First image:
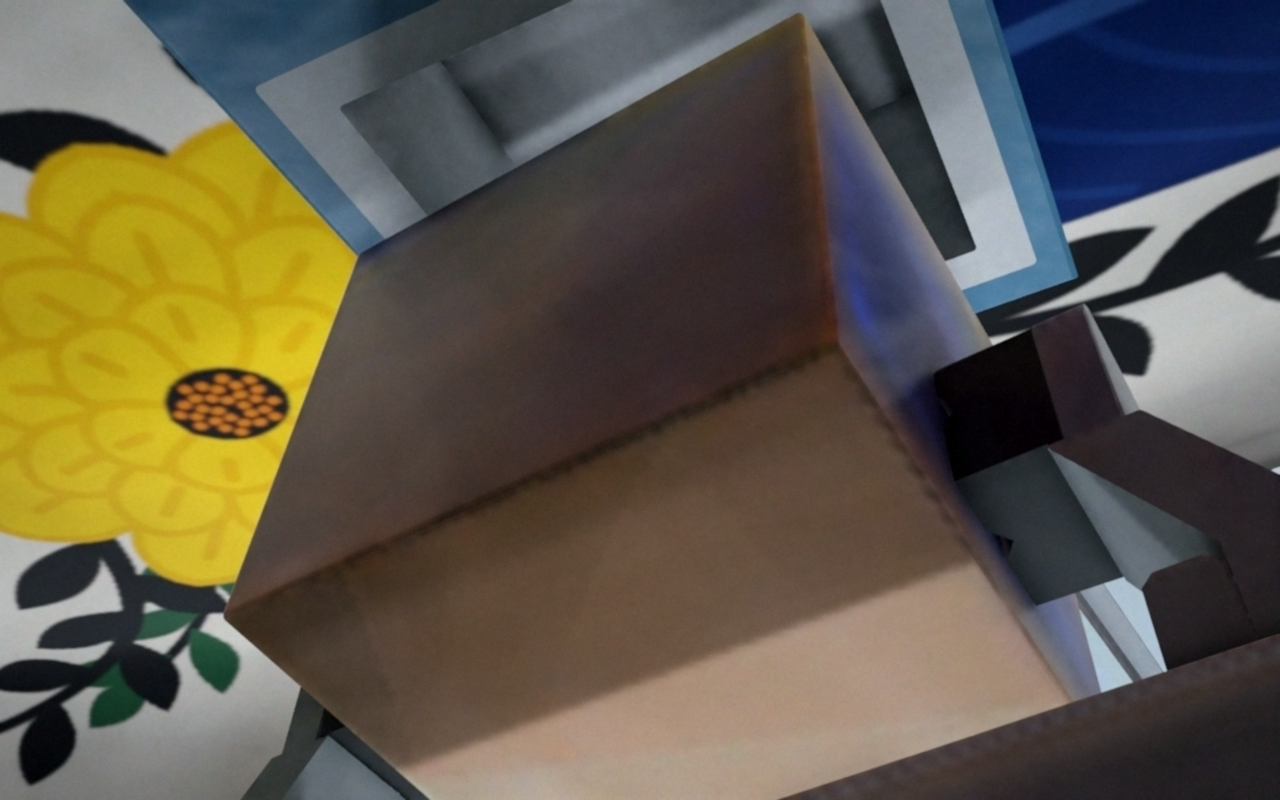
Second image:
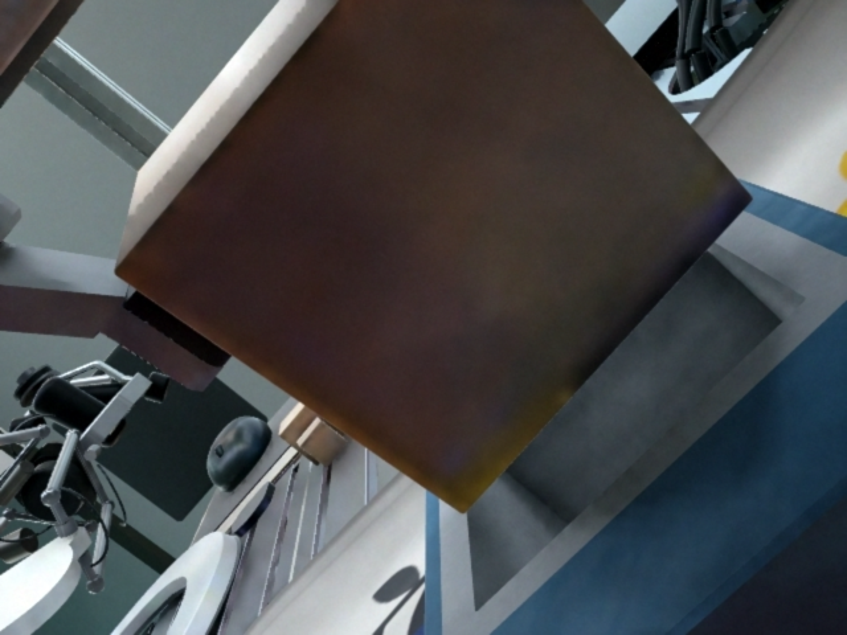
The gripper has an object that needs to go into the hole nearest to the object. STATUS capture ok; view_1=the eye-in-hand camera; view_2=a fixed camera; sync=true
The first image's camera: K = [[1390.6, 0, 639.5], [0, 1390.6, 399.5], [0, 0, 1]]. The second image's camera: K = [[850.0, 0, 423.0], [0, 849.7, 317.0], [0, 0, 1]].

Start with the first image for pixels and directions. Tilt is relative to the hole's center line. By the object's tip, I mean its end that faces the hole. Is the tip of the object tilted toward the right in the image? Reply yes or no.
yes
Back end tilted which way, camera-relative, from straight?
Toward the camera.
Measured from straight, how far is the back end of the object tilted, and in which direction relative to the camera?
13.1°, toward the camera
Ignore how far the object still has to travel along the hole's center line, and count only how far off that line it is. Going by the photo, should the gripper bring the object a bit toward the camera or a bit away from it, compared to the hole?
A bit toward the camera, 9 mm.
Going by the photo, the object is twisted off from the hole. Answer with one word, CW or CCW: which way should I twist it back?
CW
